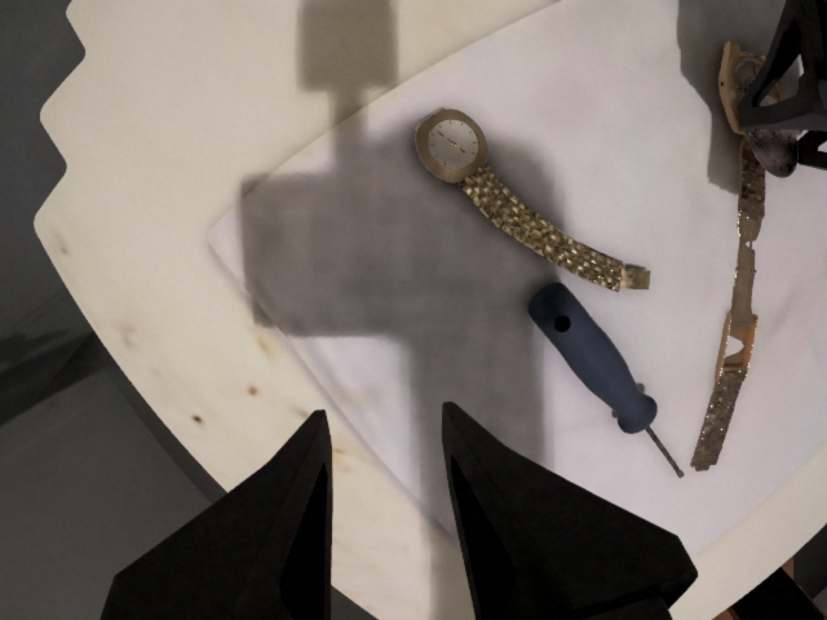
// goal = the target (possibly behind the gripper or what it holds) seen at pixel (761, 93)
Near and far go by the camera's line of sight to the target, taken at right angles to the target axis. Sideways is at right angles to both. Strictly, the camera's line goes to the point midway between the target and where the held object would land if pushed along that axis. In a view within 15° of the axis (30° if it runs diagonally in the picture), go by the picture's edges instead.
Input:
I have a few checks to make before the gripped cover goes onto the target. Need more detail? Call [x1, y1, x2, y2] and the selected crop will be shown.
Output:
[577, 20, 827, 270]
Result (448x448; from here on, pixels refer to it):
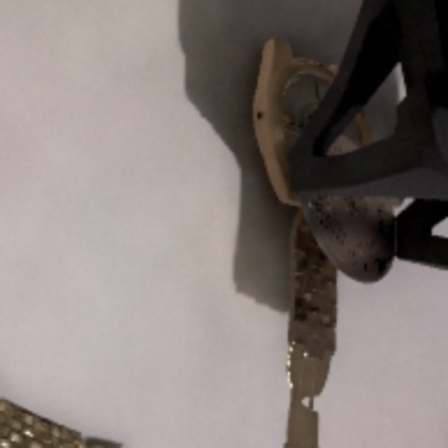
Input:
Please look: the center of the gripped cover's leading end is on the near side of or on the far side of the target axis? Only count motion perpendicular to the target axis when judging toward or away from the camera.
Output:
near side
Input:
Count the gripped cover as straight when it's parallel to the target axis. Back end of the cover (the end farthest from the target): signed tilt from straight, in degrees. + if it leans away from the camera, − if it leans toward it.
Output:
6°
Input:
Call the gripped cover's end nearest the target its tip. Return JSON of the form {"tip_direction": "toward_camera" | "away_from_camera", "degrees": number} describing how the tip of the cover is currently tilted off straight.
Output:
{"tip_direction": "toward_camera", "degrees": 6}
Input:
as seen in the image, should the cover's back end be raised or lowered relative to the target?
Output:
it should be lowered.
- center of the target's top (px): [329, 132]
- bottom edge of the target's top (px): [352, 205]
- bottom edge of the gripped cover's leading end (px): [375, 282]
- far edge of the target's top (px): [370, 125]
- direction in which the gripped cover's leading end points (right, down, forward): [-0.05, -0.05, 1.00]
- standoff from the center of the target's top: 9.9 mm
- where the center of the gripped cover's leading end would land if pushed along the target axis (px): [327, 208]
